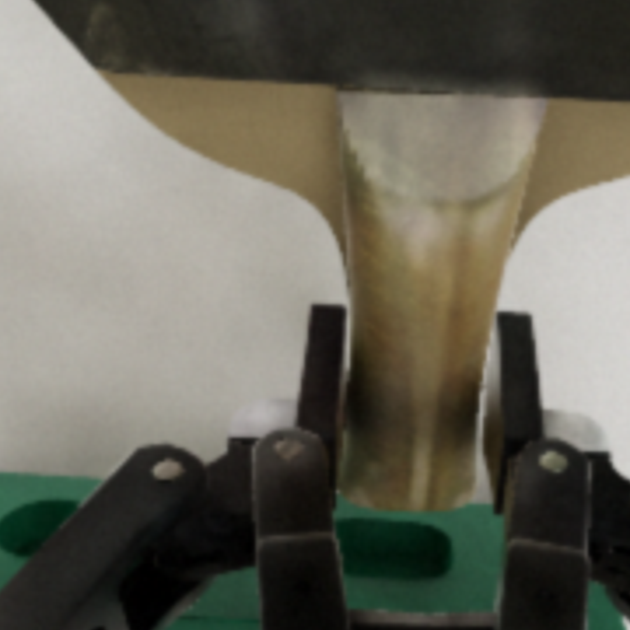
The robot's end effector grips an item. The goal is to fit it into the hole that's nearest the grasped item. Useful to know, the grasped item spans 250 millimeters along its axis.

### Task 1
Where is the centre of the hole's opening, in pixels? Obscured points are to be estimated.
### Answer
[382, 547]
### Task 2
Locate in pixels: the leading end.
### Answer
[404, 475]
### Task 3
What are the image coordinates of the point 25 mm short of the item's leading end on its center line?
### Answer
[411, 407]
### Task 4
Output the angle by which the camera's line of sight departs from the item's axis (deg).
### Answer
34.4°
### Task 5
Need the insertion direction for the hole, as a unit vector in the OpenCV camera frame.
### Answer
[-0.10, 0.85, 0.52]
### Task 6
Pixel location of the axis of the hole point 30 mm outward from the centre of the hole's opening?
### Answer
[393, 440]
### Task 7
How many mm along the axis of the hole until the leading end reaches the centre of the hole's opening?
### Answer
21 mm
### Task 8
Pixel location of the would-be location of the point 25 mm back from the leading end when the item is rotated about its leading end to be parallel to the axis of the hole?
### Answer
[414, 377]
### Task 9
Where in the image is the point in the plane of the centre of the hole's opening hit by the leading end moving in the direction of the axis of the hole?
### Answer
[396, 547]
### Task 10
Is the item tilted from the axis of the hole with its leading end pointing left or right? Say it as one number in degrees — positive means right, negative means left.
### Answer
0.0
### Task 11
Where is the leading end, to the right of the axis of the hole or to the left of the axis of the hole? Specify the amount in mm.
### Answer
Right, 3 mm
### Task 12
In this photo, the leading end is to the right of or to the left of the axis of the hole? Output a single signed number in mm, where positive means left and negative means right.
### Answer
-3
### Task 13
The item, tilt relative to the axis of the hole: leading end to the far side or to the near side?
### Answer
Far side
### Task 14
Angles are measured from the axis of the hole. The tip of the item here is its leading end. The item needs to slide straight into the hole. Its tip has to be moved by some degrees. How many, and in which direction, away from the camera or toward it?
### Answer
23.3 degrees, toward the camera.
